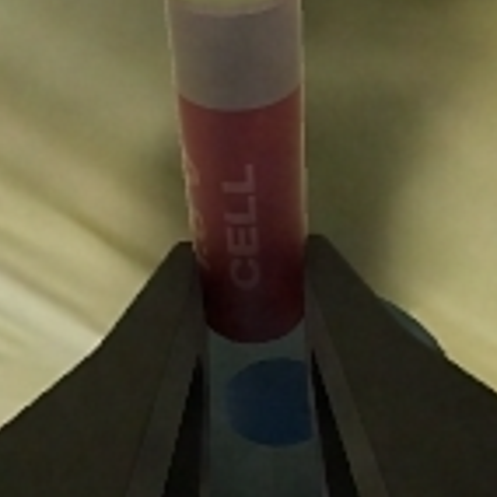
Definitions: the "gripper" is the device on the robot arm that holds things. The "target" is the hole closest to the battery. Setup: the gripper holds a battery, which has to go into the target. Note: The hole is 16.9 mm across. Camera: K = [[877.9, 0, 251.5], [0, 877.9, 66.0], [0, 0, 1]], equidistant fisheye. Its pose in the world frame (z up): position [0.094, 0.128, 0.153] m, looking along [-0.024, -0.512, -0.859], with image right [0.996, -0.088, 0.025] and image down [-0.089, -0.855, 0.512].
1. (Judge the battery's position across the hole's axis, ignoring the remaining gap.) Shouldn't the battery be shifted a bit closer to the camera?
Yes
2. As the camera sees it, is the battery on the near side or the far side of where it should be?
the far side
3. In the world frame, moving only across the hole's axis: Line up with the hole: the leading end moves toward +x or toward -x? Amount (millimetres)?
2.8 mm +x
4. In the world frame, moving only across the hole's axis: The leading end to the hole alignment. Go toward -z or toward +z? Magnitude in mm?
2.8 mm +z
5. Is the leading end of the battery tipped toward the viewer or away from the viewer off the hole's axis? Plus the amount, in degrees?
0 degrees
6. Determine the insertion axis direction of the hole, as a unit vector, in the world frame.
[-0.04, -1.00, 0.00]
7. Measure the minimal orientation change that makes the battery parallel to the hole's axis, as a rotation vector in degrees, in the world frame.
[0, 0, 0]
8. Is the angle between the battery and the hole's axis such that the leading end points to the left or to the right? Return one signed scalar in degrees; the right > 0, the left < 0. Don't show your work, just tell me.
0
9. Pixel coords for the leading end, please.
(254, 312)
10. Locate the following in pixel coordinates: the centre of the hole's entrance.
(279, 400)
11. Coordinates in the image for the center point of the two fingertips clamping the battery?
(252, 272)
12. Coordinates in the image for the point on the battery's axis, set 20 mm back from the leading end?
(247, 202)
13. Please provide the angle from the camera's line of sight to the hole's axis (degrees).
37
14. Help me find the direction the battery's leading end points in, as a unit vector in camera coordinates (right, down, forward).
[0.05, 0.85, 0.52]
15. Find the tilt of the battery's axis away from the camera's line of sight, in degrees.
43
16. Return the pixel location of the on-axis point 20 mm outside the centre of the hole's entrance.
(275, 310)
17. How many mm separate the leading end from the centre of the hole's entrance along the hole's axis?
16.7 mm
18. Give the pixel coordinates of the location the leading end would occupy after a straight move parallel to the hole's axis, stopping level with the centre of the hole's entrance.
(259, 387)
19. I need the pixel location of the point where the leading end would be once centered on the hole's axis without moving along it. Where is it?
(276, 326)
